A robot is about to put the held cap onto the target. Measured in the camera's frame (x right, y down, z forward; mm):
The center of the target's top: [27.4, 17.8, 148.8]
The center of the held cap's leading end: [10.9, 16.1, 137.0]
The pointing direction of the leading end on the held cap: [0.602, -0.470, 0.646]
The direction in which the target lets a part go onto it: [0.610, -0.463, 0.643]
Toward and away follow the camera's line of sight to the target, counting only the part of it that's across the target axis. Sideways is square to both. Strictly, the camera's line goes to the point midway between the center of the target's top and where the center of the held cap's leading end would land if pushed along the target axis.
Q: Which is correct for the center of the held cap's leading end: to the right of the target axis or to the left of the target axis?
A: Left
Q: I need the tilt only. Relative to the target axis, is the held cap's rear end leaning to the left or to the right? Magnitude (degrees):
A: 1° right
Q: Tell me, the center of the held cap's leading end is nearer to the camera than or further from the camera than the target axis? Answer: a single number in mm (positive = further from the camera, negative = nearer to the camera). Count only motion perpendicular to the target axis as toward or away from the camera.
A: -4
